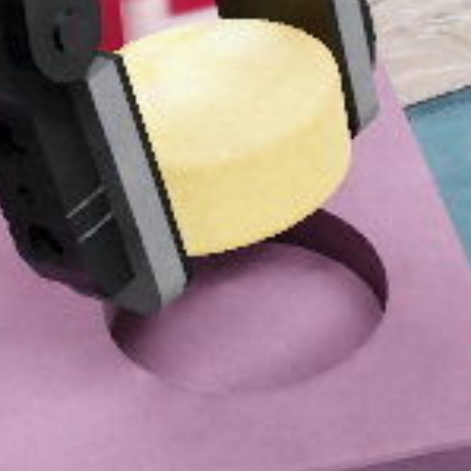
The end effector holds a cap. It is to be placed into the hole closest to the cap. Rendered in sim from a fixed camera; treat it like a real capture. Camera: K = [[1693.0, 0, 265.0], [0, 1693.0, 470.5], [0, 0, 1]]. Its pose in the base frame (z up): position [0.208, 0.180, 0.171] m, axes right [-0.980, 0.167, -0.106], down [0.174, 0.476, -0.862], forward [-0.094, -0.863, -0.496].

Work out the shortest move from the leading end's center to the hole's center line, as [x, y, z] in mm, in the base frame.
[-2.2, 2.1, -0.8]

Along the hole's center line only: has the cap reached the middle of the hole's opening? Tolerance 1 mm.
no

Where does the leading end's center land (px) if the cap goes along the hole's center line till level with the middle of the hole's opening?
(227,282)

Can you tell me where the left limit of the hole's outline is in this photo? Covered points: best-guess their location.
(101,300)

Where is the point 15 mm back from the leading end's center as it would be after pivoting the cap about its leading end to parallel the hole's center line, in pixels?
(213,100)

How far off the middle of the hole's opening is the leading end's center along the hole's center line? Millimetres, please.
20 mm

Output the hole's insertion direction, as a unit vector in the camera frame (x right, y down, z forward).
[0.04, 0.64, 0.77]

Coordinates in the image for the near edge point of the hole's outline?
(252,395)

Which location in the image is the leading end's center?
(220,183)

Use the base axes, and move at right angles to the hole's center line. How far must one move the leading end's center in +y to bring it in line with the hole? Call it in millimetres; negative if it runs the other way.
2

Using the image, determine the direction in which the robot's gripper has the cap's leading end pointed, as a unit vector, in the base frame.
[-0.11, -0.21, -0.97]

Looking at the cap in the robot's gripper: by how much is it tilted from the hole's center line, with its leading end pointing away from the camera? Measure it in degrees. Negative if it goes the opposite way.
-7

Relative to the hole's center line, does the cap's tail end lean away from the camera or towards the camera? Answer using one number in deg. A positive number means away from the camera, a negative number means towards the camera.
7

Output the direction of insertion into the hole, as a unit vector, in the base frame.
[0.00, -0.35, -0.94]

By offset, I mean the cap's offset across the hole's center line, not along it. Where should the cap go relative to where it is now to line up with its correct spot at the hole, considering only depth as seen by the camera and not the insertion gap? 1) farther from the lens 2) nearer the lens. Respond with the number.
2

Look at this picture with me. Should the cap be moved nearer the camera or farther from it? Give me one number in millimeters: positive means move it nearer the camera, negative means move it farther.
+2 mm

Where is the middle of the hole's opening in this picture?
(244,290)
